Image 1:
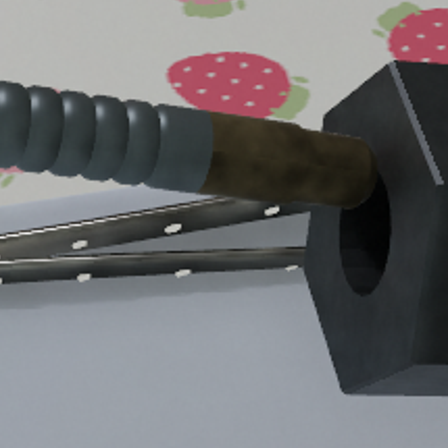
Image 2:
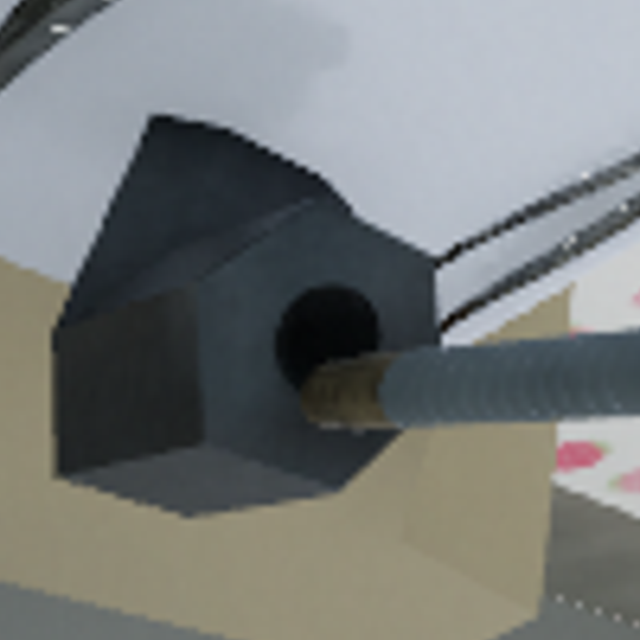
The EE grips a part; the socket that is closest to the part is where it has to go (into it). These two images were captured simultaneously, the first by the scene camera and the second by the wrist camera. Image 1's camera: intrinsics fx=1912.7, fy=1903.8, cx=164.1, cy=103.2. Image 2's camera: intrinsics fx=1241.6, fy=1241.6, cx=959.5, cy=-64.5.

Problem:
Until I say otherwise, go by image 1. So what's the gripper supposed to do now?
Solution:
Swing the part's rear end 4.5 degrees toward the bottom of the picture and 2.1 degrees further from the camera, pivoting on its leading end. Shift the part 5.6 mm toward the bottom of the picture and 3.3 mm further from the camera. Then guide it straight in.
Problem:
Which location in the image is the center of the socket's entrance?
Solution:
[364, 230]
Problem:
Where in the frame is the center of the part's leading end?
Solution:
[366, 174]
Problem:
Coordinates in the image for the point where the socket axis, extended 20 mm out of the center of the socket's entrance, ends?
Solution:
[175, 222]
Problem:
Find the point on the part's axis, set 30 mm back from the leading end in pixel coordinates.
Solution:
[78, 135]
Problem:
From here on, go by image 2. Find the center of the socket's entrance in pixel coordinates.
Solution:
[329, 340]
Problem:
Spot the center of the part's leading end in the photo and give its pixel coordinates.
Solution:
[325, 394]
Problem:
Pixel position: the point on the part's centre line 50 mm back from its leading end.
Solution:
[605, 374]
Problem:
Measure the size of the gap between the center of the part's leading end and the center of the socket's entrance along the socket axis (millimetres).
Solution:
1.4 mm
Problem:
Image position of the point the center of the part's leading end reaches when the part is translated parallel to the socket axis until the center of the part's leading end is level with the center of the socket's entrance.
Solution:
[318, 396]
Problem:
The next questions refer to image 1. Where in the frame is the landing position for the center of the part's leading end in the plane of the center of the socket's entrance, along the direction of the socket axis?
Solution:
[379, 175]
